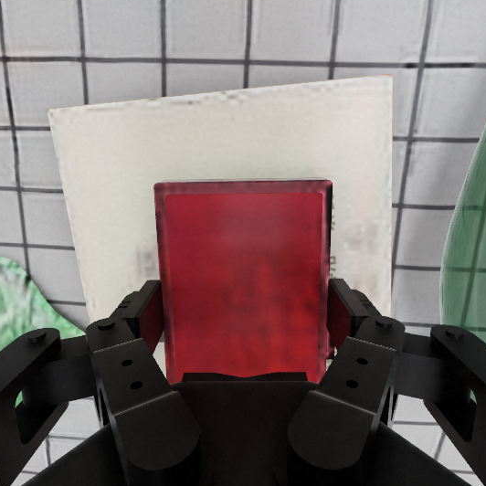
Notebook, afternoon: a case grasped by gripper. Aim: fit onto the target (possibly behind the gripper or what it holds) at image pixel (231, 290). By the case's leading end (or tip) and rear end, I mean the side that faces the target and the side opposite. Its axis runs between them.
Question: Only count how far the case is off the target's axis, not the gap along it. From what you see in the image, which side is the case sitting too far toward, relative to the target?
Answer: The right
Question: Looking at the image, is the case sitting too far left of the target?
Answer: No
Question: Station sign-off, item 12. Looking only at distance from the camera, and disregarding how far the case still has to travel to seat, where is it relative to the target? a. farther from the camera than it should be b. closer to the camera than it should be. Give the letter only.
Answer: b
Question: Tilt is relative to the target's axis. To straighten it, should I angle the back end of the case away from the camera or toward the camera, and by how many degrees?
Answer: Away from the camera, 2 degrees
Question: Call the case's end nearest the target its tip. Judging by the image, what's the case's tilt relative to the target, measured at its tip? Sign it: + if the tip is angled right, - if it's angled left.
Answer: -4°
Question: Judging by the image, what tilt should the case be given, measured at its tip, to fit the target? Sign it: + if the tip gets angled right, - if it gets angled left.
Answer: 4°
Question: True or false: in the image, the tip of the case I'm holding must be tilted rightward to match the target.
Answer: True
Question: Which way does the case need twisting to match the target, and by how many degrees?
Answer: Counterclockwise, 4°
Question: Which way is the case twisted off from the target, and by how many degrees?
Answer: Clockwise, 4°
